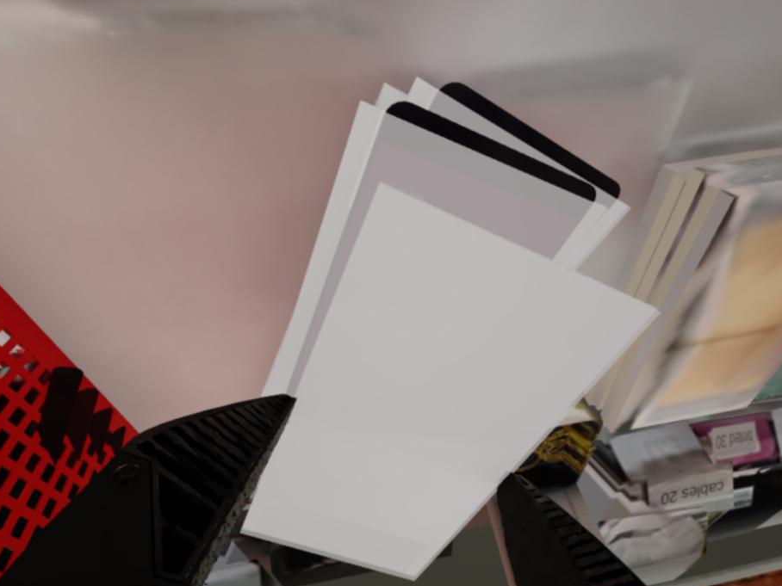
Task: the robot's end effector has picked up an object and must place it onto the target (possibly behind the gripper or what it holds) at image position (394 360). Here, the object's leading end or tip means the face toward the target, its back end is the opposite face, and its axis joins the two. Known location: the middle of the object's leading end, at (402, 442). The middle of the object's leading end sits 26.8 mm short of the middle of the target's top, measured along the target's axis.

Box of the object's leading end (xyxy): [241, 181, 657, 576]
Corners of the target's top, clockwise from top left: (359, 99), (611, 209), (410, 473), (245, 464)
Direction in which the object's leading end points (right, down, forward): [0.04, -0.45, 0.89]
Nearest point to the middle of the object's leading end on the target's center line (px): (402, 418)
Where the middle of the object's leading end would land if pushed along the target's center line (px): (395, 384)
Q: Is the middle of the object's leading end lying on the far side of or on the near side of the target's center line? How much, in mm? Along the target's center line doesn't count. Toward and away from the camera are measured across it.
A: Far side, 15.8 mm
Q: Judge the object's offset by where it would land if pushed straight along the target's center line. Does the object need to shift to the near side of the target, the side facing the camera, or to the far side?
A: near
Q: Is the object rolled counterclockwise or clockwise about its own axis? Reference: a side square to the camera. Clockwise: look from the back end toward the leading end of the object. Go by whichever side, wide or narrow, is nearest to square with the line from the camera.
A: Clockwise
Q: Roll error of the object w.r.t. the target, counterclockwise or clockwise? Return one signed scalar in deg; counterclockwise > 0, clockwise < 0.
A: -1
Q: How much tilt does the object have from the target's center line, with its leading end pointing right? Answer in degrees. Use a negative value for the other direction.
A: +11
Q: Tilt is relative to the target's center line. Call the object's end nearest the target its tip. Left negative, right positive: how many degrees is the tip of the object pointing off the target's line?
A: 11°
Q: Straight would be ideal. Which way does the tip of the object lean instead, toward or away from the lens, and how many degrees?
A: Away from the lens, 10°
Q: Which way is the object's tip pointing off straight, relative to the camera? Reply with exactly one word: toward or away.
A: away
